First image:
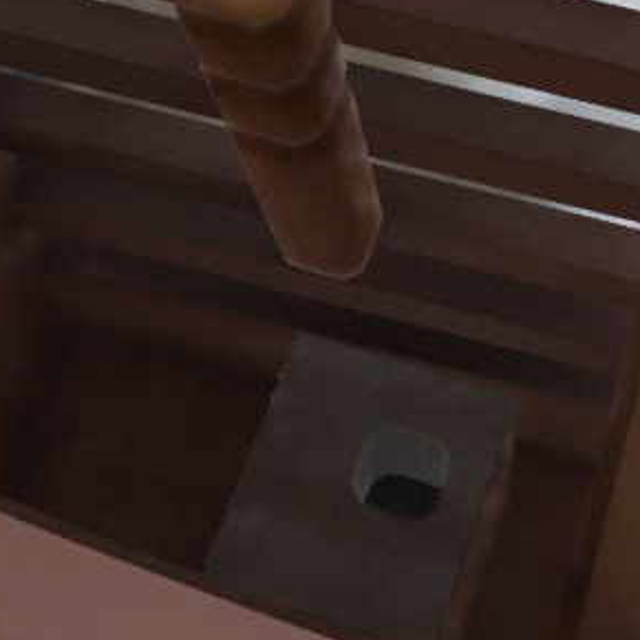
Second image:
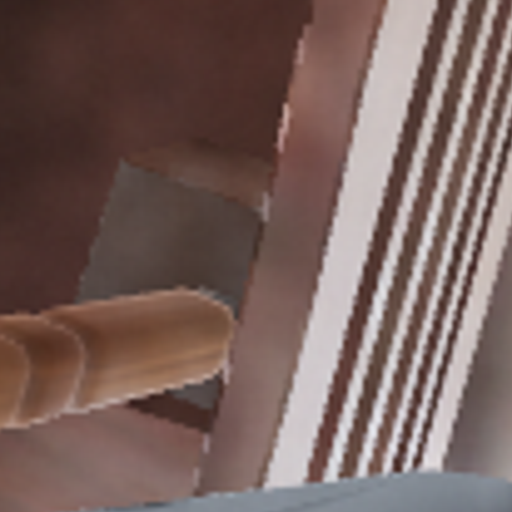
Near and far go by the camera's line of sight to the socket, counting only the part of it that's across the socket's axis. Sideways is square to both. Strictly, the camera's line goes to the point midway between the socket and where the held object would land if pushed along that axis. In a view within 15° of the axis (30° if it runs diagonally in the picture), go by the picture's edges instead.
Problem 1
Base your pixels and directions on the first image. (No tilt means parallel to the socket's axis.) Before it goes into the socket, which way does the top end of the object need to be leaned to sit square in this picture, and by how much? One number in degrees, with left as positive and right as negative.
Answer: -4°

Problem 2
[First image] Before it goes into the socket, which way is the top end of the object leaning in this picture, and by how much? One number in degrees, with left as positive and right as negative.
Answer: 4°

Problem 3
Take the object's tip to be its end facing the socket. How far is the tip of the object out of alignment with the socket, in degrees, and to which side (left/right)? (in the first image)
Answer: 4 degrees, right

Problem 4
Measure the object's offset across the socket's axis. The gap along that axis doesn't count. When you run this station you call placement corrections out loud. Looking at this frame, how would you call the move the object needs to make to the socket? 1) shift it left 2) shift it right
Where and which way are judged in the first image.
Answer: 2

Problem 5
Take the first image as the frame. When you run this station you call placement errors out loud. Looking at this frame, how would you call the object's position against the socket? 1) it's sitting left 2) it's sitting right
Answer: 1

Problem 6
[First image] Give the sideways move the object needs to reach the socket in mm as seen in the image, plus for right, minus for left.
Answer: +4.2 mm

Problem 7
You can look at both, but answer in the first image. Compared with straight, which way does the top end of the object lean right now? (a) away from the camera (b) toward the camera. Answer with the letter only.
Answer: b

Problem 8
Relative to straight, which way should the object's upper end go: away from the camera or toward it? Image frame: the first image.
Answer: Its upper end should go away from the camera.

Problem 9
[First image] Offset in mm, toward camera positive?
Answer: -7.7 mm

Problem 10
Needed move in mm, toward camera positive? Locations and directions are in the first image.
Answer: 7.7 mm

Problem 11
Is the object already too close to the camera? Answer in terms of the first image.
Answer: No
